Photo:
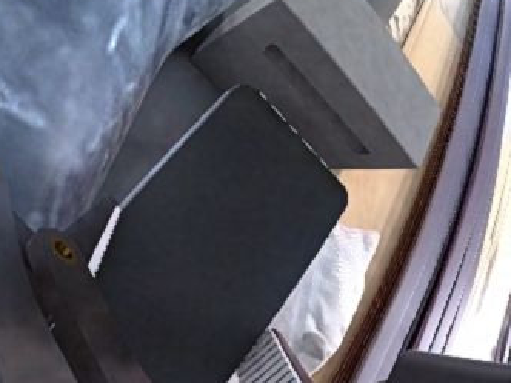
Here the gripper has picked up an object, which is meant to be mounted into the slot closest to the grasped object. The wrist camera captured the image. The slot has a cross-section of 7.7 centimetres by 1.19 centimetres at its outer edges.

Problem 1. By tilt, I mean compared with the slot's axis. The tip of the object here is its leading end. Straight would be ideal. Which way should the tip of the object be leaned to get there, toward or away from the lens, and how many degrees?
Toward the lens, 4°

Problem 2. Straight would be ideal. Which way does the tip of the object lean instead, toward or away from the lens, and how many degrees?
Away from the lens, 4°

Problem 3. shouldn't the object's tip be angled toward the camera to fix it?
yes

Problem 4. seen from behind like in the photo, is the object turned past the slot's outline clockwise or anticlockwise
anticlockwise

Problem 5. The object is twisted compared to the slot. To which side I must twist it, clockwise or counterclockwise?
Clockwise

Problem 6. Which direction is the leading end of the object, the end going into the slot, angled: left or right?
right

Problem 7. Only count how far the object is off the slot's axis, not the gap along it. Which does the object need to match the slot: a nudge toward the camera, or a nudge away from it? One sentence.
It needs a nudge away from the camera.
